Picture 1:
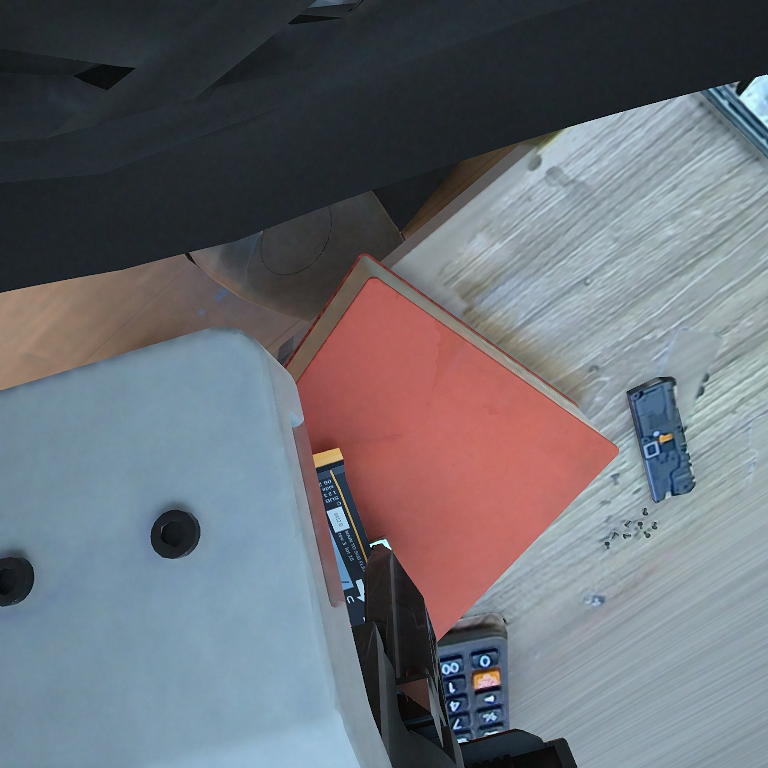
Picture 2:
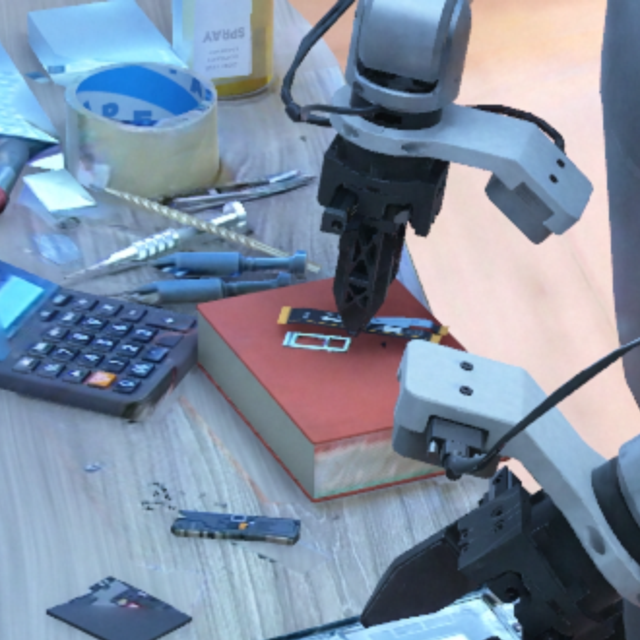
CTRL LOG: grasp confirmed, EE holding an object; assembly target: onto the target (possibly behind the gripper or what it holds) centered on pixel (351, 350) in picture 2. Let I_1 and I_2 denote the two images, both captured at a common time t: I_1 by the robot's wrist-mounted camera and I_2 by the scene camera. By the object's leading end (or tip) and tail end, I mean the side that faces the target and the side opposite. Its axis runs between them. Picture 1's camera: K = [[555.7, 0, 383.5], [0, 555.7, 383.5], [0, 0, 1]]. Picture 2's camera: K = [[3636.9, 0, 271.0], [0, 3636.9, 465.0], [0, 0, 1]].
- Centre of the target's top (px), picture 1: (374, 534)
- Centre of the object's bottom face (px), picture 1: (348, 553)
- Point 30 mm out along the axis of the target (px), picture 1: (382, 594)
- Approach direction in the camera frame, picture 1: [-0.11, -0.42, 0.90]
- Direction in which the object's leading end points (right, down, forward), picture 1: [-0.10, -0.41, 0.90]
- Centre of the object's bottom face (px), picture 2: (361, 327)
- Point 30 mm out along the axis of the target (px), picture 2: (352, 301)
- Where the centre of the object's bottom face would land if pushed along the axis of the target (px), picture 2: (361, 342)
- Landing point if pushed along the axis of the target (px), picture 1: (347, 535)

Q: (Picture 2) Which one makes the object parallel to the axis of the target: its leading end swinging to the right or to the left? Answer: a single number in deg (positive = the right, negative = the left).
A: 0.5

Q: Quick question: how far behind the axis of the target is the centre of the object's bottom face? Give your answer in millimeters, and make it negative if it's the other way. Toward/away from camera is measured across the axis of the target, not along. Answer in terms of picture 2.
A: 8.8

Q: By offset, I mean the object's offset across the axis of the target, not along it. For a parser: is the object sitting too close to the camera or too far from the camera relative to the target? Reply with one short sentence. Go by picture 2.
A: It is too far from the camera.

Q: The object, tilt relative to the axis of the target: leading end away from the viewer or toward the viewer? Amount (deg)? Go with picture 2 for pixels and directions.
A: 0.3° toward

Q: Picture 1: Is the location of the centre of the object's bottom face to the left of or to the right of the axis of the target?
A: Left

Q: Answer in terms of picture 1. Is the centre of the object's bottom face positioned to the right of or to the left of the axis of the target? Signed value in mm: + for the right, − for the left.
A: -10.2
